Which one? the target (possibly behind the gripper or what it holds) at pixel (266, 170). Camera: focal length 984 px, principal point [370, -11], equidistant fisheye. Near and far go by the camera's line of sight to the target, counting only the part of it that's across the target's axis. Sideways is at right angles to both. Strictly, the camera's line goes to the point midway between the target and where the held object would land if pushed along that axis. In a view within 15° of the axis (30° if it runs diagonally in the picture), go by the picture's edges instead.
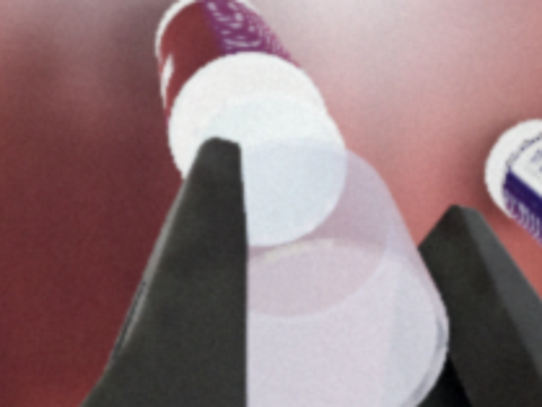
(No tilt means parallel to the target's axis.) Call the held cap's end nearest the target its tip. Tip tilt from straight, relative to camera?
5° toward the camera.

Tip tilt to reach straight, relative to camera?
5° away from the camera.

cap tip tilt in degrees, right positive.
5

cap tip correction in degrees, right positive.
-5

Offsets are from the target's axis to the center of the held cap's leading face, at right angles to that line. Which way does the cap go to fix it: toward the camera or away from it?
Toward the camera, 1.6 mm.

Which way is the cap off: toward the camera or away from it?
Away from the camera, 1.6 mm.
